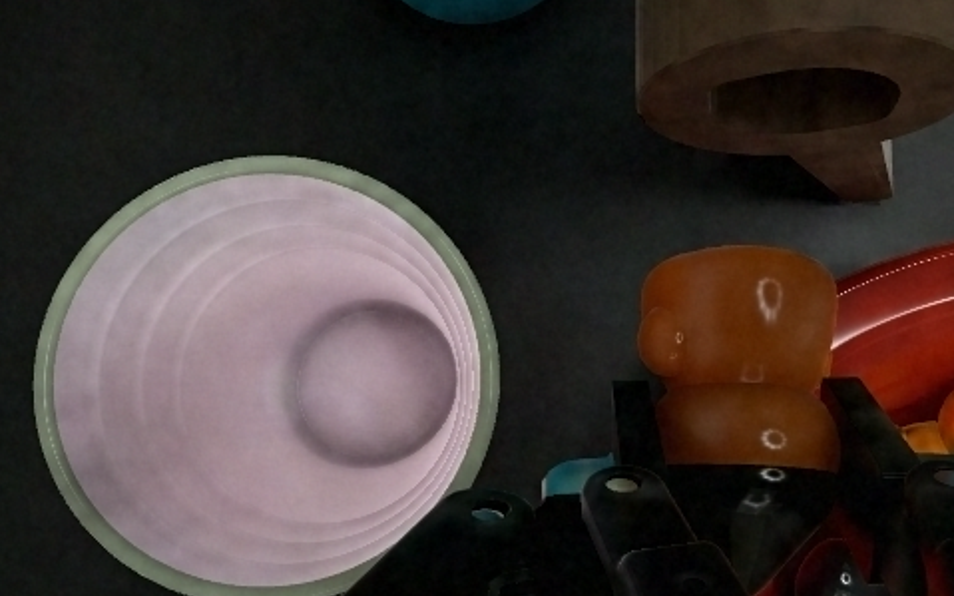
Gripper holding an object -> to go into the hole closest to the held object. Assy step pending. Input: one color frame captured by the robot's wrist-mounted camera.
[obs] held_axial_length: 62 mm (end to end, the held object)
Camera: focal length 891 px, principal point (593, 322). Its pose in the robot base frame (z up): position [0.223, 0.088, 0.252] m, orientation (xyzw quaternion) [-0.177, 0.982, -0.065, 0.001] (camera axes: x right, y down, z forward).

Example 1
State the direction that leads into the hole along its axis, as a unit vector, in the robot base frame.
[0.34, -0.94, 0.00]
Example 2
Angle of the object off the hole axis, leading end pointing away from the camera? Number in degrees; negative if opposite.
7
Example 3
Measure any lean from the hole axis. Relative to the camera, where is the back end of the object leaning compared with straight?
Toward the camera
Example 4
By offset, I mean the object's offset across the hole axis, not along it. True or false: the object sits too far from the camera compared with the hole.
False
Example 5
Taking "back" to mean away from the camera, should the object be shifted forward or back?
back
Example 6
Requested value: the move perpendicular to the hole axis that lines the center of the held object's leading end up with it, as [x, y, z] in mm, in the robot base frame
[-14.6, -5.3, -6.2]
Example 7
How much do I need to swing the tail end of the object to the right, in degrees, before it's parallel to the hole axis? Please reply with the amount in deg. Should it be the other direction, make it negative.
-1
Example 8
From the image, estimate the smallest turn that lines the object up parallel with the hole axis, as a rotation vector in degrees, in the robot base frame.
[-7, -2, 1]
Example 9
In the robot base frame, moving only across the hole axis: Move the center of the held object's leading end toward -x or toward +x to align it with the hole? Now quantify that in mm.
15 mm -x
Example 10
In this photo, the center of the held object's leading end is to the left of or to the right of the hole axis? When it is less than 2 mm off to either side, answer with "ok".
Left
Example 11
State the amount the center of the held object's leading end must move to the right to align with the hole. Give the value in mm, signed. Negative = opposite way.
14
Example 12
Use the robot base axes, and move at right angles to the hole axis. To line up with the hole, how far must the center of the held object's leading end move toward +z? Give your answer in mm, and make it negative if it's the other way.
-6
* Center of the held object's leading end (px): (733, 263)
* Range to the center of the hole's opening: 19.3 cm
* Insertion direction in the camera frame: [0.01, -0.99, 0.13]
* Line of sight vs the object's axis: 72°
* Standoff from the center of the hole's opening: 35 mm
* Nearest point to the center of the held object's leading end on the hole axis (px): (805, 270)
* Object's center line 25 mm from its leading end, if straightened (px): (735, 393)
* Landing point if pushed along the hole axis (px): (731, 91)
